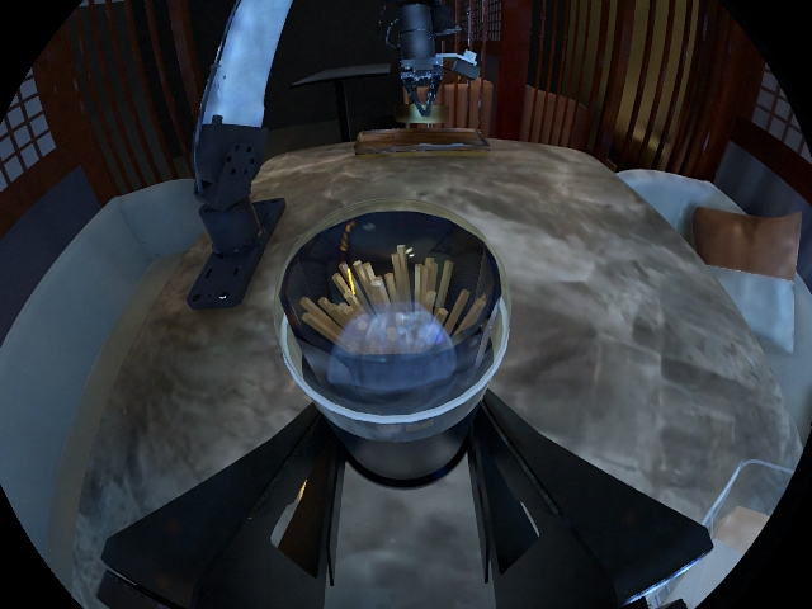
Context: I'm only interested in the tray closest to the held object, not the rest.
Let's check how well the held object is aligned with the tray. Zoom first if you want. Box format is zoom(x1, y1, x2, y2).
zoom(220, 0, 500, 280)
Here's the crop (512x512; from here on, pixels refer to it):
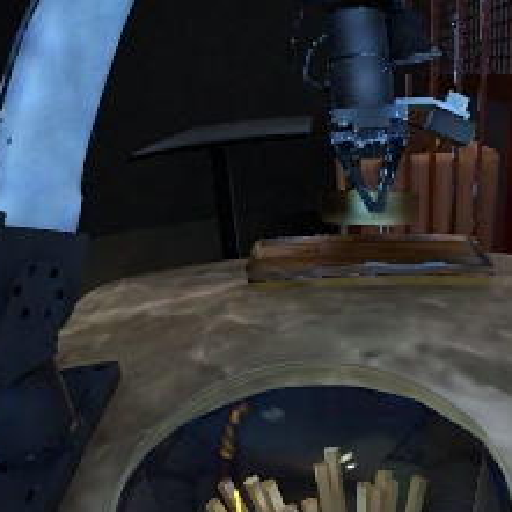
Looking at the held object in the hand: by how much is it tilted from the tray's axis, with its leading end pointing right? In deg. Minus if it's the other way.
-1
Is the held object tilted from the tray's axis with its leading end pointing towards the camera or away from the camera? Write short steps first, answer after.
If it were straight, the held object would be seen about 76° from end-on
It's seen about 86° from end-on
Its upper end leans 86 - 76 = 10° away from the camera, so its leading end points towards the camera
=> towards
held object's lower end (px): [369, 221]
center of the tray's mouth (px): [367, 247]
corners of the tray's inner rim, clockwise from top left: [258, 240], [468, 235], [492, 265], [247, 270]
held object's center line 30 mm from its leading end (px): [369, 193]
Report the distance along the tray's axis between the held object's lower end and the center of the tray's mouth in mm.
Hard to tell from this far: probably 12 to 75 mm. A closer look would help.
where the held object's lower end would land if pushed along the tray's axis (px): [370, 246]
